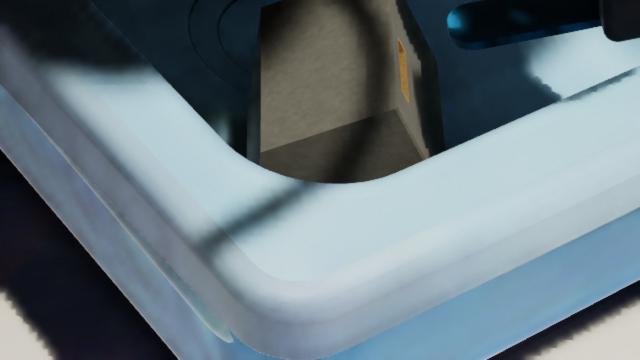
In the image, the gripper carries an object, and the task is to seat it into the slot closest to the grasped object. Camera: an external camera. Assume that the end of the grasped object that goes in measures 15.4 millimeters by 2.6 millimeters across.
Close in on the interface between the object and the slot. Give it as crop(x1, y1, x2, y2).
crop(320, 0, 640, 320)
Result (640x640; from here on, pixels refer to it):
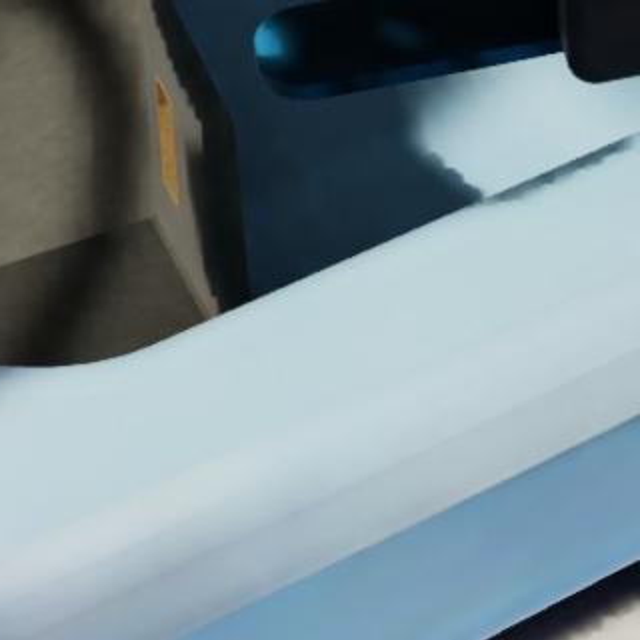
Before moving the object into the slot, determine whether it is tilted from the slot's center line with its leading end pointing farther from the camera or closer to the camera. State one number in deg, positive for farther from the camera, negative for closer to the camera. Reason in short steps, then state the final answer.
If it were straight, the object would be seen about 80° from end-on
It's seen about 91° from end-on
Its back end leans 91 - 80 = 11° farther from the camera, so its leading end points closer to the camera
=> -11
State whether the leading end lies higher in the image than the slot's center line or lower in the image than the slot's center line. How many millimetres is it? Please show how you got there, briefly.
Leading end at (256, 60), slot at (166, 139)
Gap along the axis ≈ 12.9 mm
Pushed straight in, it lands at (153, 95)
Its miss has a component of 46.3 px up in the image
Scale that way ≈ 8.54 px/mm
Offset = 46.3 / 8.54 = 5.4 mm
=> Higher, 5.4 mm
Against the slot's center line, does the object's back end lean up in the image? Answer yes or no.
No
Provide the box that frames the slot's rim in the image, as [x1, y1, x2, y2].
[156, 78, 177, 201]
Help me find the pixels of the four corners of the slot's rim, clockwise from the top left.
(156, 78), (170, 104), (177, 201), (163, 175)
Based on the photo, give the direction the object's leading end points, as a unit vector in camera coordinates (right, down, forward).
[-0.98, 0.18, 0.05]
